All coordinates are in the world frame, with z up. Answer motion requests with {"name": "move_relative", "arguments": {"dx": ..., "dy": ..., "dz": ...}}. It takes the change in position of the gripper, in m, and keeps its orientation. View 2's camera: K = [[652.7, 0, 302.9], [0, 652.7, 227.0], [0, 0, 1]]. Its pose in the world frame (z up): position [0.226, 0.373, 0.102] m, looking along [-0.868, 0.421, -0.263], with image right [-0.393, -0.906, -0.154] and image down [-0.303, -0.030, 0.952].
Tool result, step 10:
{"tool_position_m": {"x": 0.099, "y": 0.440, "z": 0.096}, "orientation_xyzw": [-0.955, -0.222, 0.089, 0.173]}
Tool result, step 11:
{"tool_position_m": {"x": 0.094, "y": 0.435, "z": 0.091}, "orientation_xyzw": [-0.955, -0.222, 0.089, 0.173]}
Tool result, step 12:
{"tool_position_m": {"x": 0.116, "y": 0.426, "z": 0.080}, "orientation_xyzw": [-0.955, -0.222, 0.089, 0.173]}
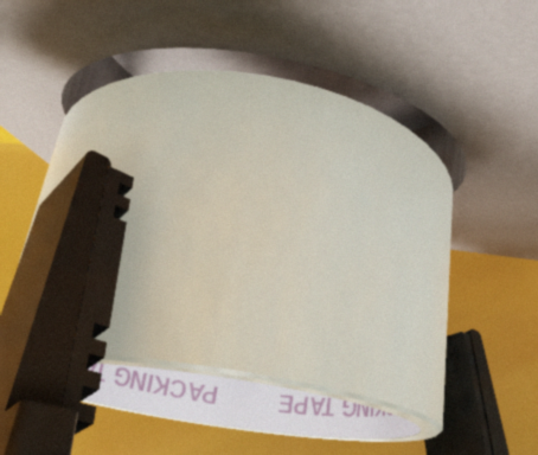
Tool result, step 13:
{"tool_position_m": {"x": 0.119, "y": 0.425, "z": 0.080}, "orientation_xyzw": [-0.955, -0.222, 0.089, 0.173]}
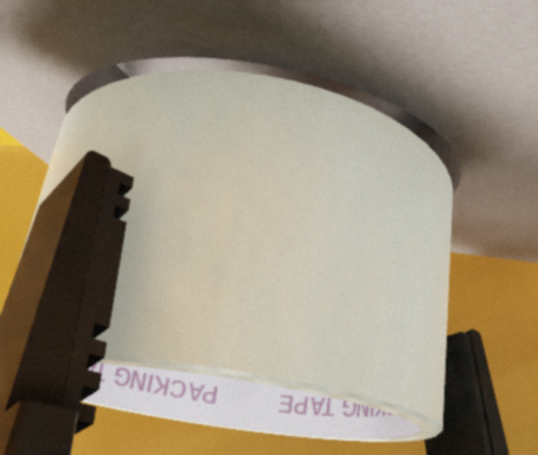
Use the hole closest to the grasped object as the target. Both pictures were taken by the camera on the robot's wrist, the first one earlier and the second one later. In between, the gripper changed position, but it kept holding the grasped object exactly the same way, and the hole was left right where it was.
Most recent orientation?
[-0.955, -0.222, 0.089, 0.173]
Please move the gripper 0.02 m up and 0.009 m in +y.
{"name": "move_relative", "arguments": {"dx": 0.000, "dy": 0.009, "dz": 0.020}}
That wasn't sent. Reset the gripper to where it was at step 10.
{"name": "move_relative", "arguments": {"dx": -0.020, "dy": 0.015, "dz": 0.016}}
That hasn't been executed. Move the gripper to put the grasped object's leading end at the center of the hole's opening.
{"name": "move_relative", "arguments": {"dx": -0.005, "dy": 0.002, "dz": -0.008}}
